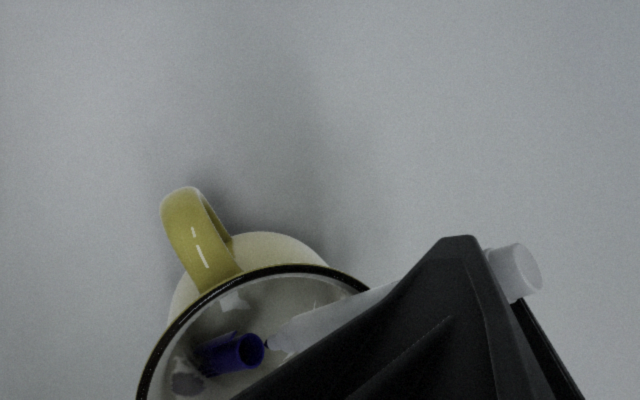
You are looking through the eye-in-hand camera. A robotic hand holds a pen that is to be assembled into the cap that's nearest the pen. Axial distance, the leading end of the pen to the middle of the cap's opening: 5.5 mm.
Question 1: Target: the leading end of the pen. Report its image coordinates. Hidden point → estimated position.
(265,344)

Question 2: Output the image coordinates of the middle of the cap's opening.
(251,350)

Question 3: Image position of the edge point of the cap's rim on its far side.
(262,347)

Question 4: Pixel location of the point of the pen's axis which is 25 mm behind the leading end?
(296,335)

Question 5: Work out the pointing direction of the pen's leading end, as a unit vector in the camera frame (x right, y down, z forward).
[-0.63, 0.42, 0.66]

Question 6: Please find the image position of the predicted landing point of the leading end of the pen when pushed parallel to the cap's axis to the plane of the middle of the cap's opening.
(258,346)

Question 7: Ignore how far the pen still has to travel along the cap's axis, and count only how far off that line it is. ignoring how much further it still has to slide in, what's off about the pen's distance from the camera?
it's too far

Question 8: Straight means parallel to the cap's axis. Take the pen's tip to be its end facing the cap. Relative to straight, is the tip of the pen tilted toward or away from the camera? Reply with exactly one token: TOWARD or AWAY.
AWAY

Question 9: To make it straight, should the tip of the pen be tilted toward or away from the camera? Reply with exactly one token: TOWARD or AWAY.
TOWARD
